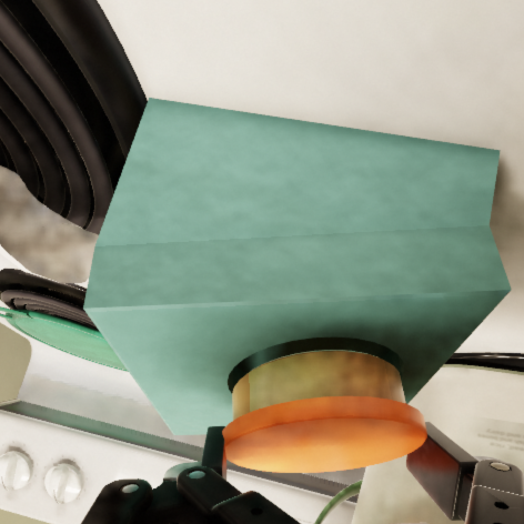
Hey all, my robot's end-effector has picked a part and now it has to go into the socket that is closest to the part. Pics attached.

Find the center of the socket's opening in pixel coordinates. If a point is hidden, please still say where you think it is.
(312, 383)

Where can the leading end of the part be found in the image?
(313, 388)

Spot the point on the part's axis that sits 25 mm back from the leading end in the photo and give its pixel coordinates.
(319, 445)

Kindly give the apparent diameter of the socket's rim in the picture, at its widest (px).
177 px

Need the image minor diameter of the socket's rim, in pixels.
75 px

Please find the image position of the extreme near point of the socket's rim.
(308, 338)

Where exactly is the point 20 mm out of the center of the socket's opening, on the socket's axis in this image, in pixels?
(316, 428)

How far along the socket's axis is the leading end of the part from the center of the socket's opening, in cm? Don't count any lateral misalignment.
0.10 cm

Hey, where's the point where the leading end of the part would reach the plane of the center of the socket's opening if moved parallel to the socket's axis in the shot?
(312, 386)

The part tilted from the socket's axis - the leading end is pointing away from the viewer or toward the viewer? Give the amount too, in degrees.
0 deg

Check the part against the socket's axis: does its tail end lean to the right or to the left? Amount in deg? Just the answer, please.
right, 1 deg

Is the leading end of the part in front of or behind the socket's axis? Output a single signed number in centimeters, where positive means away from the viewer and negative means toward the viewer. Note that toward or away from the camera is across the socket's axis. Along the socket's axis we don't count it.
0.37

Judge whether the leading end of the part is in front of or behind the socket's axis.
behind

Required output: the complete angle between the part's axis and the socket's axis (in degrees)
1 deg
